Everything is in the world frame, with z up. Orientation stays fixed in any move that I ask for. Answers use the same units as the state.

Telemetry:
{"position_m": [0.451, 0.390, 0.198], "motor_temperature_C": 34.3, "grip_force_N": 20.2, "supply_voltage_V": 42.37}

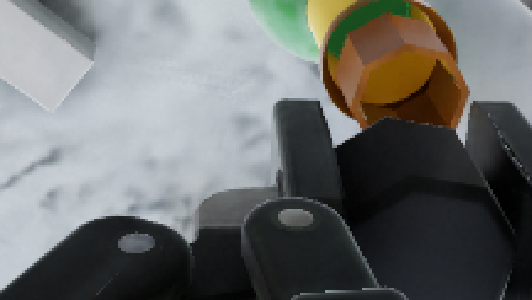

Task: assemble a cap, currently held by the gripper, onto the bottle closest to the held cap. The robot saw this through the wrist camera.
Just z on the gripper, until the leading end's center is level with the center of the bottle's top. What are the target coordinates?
[0.451, 0.390, 0.166]
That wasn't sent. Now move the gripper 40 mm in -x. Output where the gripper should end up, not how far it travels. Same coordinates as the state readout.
[0.411, 0.390, 0.198]
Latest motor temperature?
34.3 C
